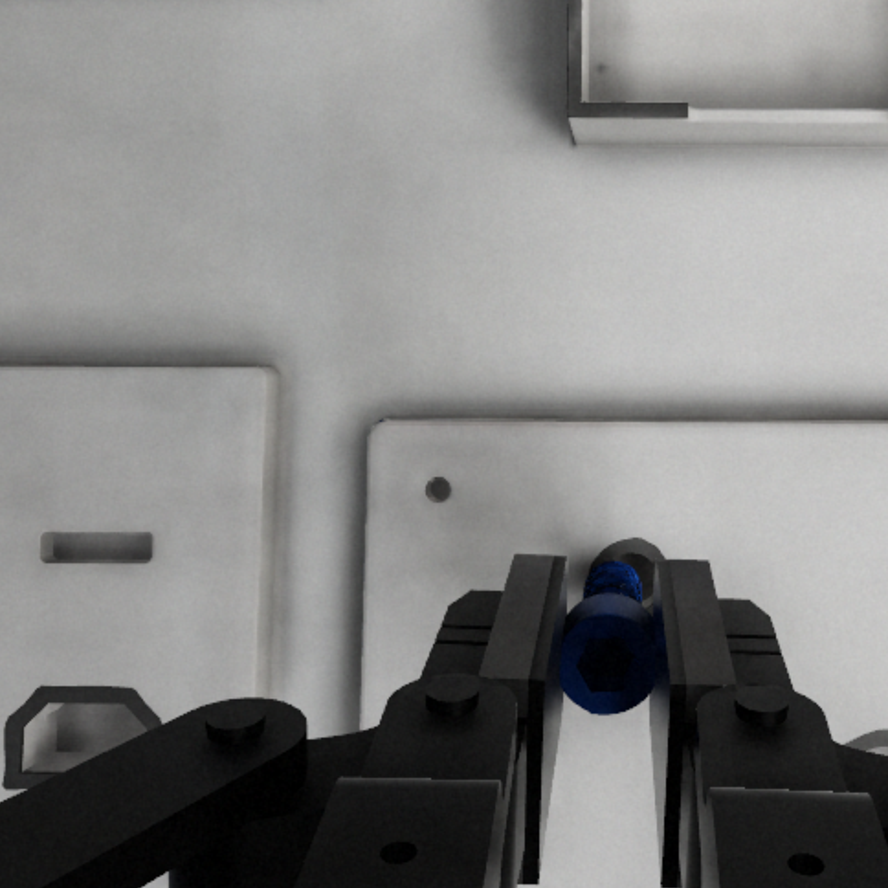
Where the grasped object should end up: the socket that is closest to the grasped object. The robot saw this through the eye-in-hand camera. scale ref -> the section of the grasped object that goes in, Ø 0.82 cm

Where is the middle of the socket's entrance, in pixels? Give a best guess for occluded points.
(630, 583)
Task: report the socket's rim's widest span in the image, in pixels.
61
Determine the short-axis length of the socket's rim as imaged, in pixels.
59
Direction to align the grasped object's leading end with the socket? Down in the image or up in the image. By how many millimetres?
0 mm
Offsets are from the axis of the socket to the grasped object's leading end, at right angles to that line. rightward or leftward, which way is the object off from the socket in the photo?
leftward
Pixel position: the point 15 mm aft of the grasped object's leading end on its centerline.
(610, 626)
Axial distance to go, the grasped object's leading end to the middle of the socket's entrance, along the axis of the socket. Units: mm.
Unclear from nearly end-on: probably 0 to 7 mm. A look from the side would help.
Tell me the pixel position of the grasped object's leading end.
(613, 587)
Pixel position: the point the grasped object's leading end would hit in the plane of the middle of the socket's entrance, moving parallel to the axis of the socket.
(613, 584)
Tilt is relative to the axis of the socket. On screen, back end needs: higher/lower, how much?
Higher, 11°
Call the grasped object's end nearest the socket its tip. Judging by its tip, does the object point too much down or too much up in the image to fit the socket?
up
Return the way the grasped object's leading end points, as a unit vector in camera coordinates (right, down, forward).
[0.00, -0.09, 1.00]
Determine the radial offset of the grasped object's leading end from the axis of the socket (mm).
3
